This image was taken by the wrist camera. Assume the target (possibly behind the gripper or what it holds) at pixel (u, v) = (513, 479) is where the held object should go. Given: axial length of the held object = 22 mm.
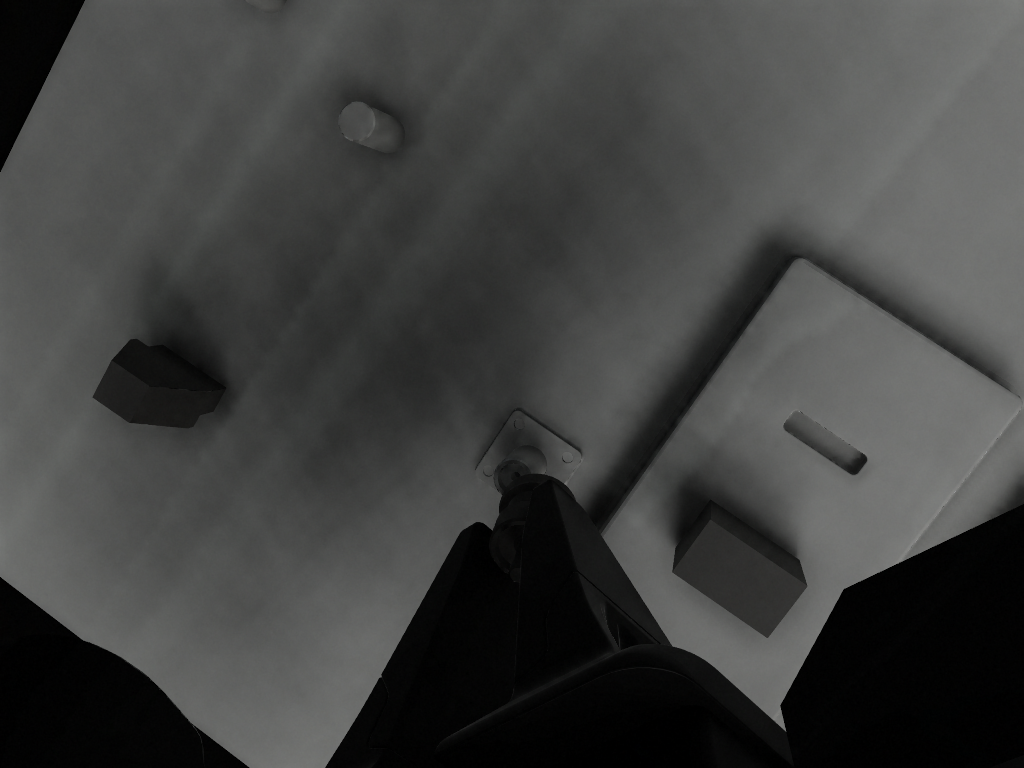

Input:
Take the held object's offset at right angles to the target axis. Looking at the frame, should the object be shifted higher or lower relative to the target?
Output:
Higher

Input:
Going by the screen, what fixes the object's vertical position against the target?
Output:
Bring it higher

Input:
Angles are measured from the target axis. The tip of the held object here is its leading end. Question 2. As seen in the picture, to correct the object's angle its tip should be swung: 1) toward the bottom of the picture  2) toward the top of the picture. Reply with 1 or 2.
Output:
1

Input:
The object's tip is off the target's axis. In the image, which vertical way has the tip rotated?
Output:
Up

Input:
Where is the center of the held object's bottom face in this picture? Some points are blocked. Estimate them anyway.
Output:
(539, 505)

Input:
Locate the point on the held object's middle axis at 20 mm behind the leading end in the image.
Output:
(520, 567)

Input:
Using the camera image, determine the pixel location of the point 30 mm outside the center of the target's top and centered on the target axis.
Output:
(477, 516)

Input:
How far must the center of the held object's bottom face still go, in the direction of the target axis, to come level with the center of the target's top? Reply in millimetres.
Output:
5 mm

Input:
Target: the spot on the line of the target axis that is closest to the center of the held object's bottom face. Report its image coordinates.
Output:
(507, 485)

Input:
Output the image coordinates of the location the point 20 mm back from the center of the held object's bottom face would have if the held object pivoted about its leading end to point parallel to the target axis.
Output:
(519, 533)

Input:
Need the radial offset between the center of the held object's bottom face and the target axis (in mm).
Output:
7 mm
